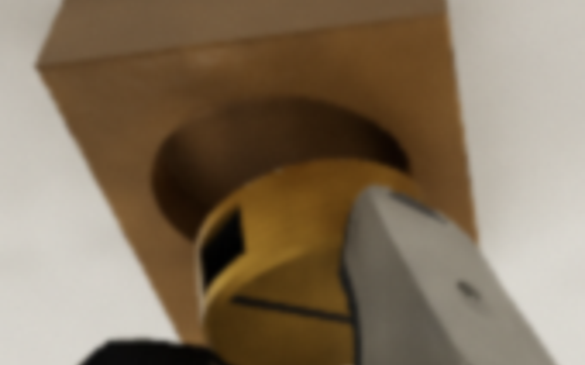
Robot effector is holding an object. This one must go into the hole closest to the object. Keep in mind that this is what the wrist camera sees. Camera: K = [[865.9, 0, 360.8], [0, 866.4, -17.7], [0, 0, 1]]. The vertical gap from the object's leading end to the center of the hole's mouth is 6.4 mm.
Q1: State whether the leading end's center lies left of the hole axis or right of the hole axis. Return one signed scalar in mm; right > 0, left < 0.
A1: +5.7
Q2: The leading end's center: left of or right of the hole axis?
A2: Right
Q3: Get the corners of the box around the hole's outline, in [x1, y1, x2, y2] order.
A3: [151, 95, 414, 268]
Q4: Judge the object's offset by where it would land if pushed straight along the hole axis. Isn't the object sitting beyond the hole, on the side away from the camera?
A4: Yes
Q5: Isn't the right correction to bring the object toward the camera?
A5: Yes
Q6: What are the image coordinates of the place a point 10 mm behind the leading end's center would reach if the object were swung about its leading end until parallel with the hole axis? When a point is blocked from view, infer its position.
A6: (311, 282)
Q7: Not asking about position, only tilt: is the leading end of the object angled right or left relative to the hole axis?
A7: Left
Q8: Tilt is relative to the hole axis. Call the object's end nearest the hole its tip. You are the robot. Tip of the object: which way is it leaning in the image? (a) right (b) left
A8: b
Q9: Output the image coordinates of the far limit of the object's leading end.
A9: (307, 294)
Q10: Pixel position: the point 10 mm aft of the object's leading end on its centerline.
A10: (324, 282)
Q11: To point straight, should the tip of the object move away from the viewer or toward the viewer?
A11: away
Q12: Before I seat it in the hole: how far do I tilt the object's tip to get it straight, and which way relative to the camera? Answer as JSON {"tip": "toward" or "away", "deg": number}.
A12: {"tip": "away", "deg": 2}
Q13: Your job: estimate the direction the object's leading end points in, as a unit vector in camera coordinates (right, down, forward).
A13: [-0.21, -0.63, 0.75]
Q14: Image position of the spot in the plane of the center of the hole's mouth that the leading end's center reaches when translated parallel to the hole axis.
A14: (315, 200)
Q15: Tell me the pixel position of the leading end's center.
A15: (313, 230)
